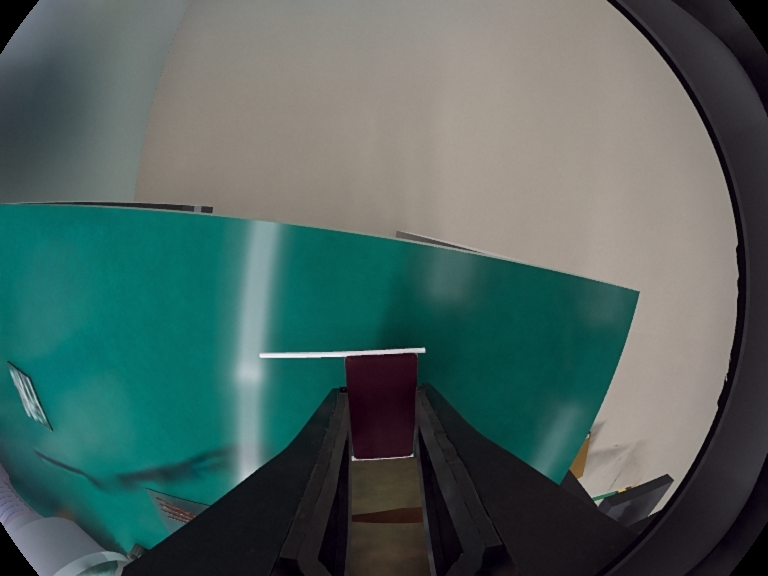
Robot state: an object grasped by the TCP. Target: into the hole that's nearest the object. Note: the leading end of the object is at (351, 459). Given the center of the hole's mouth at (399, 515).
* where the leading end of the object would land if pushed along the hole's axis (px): (352, 504)
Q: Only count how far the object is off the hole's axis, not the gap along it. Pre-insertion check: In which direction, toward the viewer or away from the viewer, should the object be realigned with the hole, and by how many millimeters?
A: Toward the viewer, 5.1 mm
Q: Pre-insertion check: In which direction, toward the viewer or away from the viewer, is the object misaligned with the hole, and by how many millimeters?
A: Away from the viewer, 5.1 mm
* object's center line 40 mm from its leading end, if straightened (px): (350, 363)
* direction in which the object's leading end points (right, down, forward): [0.02, 0.98, 0.20]
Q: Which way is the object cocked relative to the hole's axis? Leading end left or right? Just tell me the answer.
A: right
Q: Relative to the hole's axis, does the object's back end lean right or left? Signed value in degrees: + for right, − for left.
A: -4
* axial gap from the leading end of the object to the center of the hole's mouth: 27.5 mm
